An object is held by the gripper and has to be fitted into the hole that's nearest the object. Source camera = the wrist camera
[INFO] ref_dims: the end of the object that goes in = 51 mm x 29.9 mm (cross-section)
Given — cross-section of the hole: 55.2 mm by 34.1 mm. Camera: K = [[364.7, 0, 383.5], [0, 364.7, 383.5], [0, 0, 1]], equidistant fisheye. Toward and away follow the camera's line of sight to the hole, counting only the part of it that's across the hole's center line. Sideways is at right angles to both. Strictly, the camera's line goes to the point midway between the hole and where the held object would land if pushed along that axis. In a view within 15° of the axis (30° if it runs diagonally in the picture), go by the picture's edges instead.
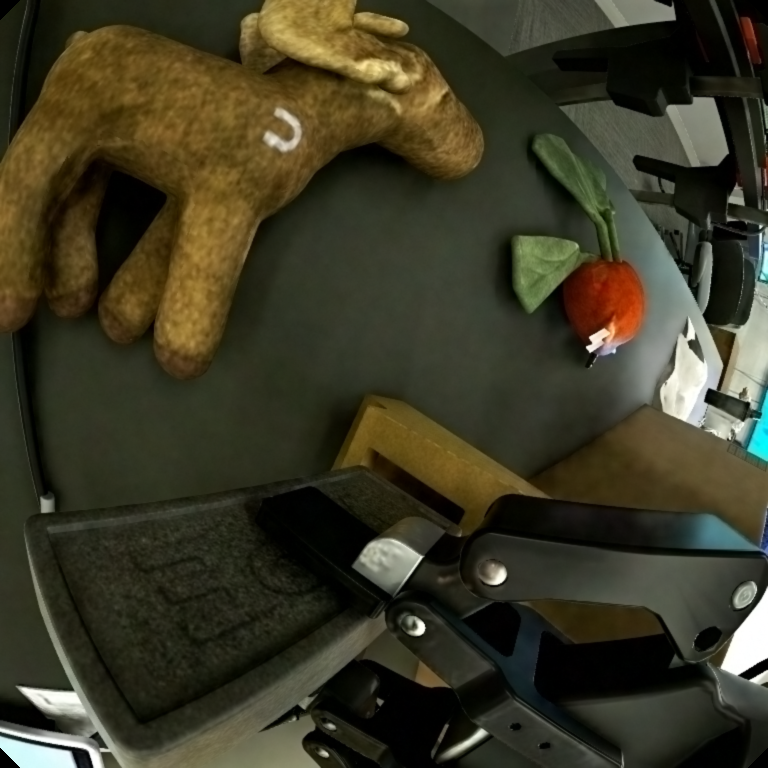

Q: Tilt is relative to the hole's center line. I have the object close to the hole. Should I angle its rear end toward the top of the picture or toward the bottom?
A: Top
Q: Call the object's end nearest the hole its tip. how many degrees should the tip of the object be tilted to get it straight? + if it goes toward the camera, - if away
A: +3°
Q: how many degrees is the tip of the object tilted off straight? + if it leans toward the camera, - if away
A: -3°
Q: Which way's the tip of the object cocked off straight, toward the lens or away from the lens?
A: Away
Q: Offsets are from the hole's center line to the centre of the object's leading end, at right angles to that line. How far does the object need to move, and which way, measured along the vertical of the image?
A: 6.0 mm toward the top
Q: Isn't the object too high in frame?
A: No
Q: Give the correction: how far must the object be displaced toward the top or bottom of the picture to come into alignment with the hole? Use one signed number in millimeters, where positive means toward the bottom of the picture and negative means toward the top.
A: -6.0 mm
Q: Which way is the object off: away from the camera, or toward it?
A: toward
